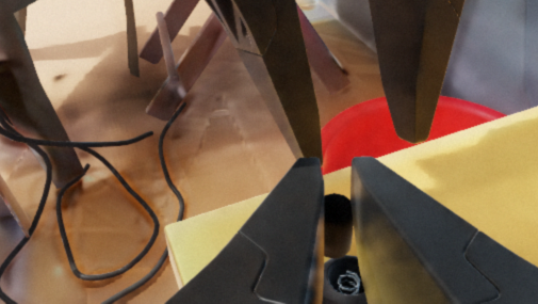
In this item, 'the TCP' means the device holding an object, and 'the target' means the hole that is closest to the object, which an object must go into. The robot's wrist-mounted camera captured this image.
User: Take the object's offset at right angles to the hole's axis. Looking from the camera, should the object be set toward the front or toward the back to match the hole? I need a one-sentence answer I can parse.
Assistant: It should be set toward the front.

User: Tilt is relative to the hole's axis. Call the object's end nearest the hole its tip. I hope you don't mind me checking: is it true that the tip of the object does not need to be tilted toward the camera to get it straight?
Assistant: No

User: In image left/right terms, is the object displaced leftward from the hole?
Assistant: Yes

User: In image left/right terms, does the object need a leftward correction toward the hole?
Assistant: No

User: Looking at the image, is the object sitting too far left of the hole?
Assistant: Yes
